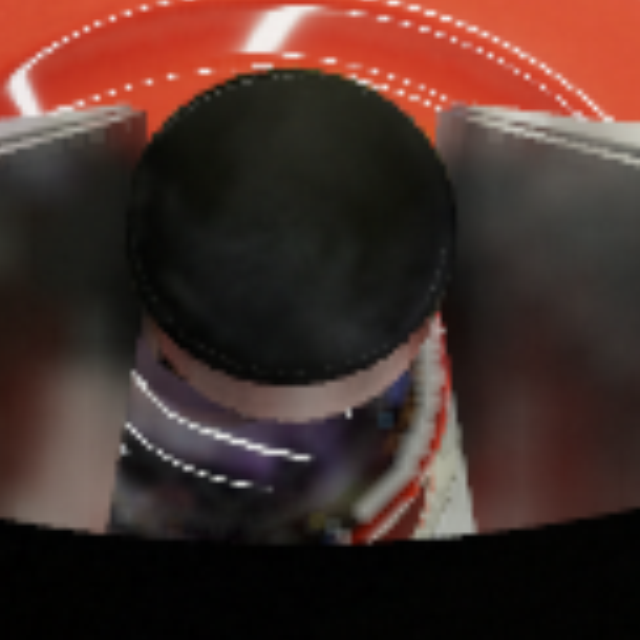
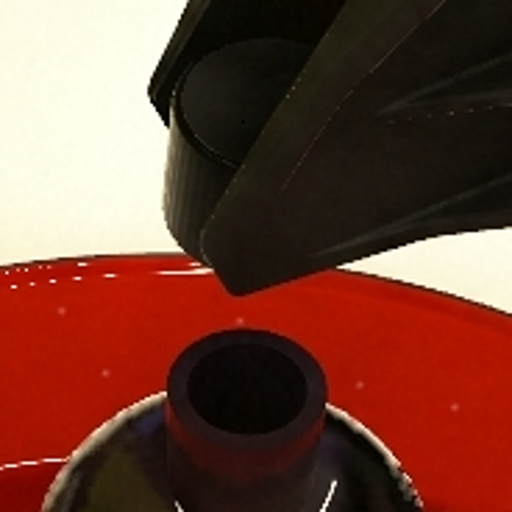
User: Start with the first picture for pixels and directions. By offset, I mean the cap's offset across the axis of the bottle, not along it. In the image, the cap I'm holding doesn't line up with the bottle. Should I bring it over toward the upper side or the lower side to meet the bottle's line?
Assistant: upper
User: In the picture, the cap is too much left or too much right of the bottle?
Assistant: Too much right
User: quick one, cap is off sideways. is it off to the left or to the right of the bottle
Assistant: to the right
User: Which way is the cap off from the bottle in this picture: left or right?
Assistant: right
